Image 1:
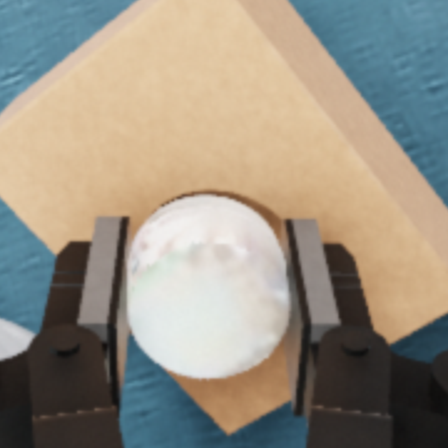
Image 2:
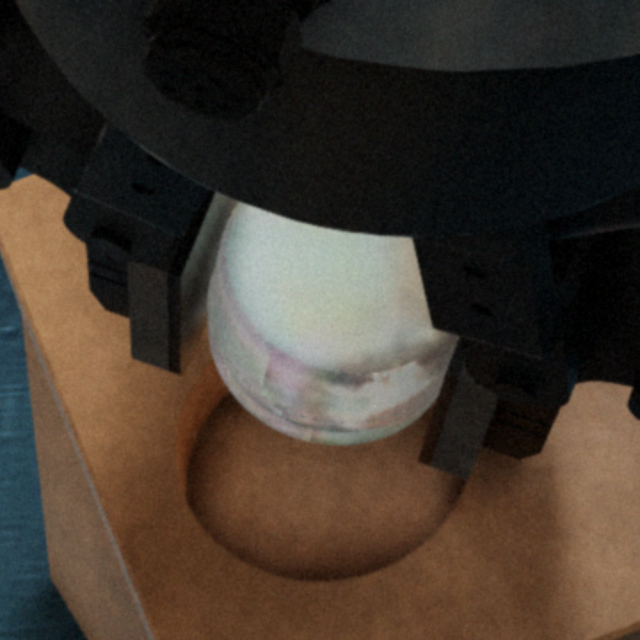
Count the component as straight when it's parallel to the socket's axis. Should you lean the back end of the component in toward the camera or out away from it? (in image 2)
away
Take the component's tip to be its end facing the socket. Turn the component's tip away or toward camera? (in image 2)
toward
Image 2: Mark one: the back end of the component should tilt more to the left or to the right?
left
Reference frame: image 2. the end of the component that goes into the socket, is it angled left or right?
left
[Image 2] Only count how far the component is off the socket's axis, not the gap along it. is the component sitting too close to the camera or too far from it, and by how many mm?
too far from the camera, 8 mm
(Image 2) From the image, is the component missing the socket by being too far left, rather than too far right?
No
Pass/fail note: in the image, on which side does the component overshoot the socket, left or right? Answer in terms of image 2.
Right
